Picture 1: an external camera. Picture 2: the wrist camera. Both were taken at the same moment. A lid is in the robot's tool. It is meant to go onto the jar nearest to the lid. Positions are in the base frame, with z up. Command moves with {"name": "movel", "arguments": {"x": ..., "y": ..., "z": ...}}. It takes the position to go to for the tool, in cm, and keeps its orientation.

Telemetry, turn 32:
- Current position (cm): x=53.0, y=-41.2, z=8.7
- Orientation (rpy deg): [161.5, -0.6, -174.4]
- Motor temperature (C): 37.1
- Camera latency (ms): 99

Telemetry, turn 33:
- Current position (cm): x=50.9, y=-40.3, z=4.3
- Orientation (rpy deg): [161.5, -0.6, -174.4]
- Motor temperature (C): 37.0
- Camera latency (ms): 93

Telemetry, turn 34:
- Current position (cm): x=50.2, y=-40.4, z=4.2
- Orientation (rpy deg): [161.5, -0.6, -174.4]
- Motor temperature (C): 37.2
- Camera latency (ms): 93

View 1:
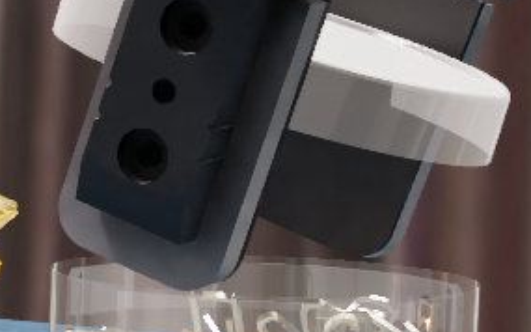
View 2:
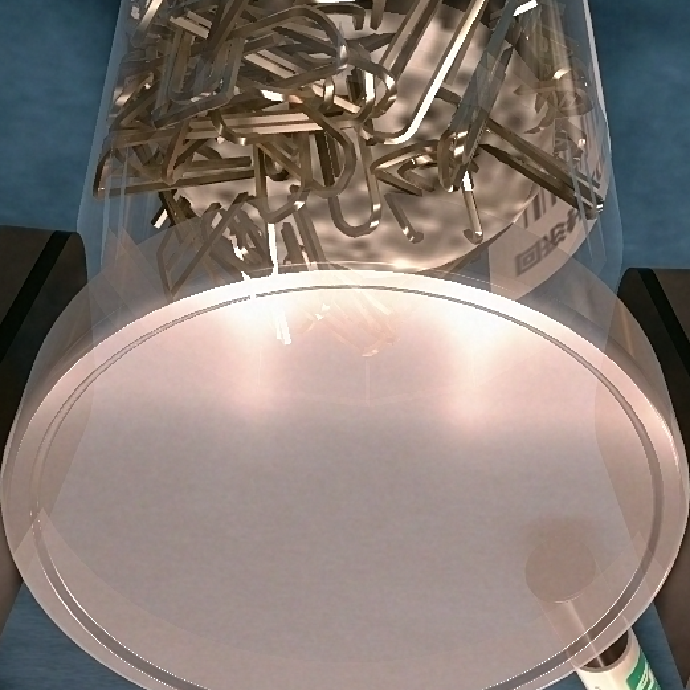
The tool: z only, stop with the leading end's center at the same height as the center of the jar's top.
{"name": "movel", "arguments": {"x": 50.2, "y": -40.4, "z": 1.8}}
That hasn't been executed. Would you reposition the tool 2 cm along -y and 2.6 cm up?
{"name": "movel", "arguments": {"x": 50.2, "y": -42.4, "z": 6.8}}
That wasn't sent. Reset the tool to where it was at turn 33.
{"name": "movel", "arguments": {"x": 50.9, "y": -40.3, "z": 4.3}}
